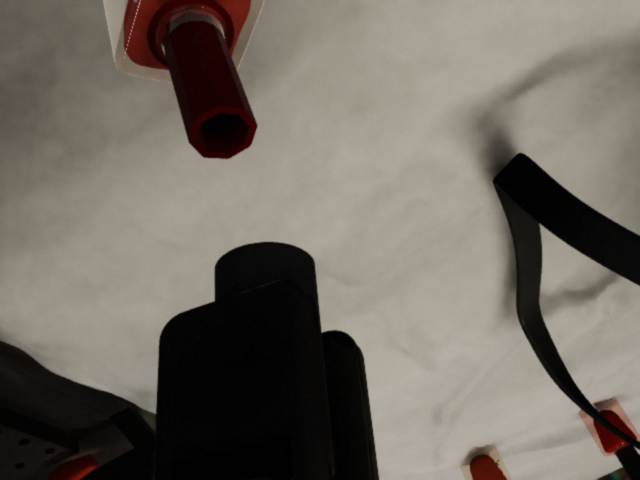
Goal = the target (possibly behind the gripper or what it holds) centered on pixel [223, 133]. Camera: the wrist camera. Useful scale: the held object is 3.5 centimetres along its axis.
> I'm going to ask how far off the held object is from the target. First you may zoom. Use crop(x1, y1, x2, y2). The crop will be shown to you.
crop(80, 50, 440, 410)
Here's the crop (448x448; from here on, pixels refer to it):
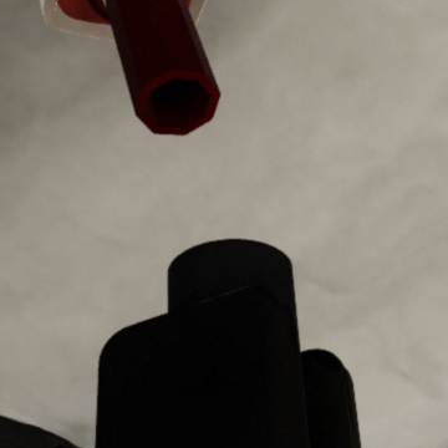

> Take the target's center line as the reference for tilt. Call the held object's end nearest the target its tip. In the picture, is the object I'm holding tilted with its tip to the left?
No

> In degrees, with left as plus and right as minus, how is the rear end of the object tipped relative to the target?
+13.0°

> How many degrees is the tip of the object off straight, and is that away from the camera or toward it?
5.5°, toward the camera

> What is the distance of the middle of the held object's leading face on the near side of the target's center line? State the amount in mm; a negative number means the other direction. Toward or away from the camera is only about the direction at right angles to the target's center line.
-8.3

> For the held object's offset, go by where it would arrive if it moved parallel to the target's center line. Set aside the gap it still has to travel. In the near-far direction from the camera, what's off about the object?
It's too far from the camera.
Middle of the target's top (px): (178, 104)
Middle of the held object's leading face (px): (230, 270)
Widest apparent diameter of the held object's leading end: 124 px
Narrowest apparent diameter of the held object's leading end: 62 px
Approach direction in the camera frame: [-0.30, -0.74, 0.60]
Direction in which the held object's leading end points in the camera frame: [-0.09, -0.85, 0.53]
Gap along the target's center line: 25.6 mm
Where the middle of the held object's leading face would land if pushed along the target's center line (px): (189, 143)
